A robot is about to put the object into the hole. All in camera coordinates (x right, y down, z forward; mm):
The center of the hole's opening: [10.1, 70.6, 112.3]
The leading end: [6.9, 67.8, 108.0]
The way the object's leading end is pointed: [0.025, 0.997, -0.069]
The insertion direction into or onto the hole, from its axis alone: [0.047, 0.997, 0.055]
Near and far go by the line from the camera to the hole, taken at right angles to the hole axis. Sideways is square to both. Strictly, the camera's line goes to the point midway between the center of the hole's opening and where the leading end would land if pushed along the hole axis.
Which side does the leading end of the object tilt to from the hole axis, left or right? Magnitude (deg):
left, 1°
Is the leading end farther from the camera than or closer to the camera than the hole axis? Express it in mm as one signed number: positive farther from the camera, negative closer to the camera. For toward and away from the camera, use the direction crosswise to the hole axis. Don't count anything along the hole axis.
-4
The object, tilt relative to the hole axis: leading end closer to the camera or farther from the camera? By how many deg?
closer, 7°
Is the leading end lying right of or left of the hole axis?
left
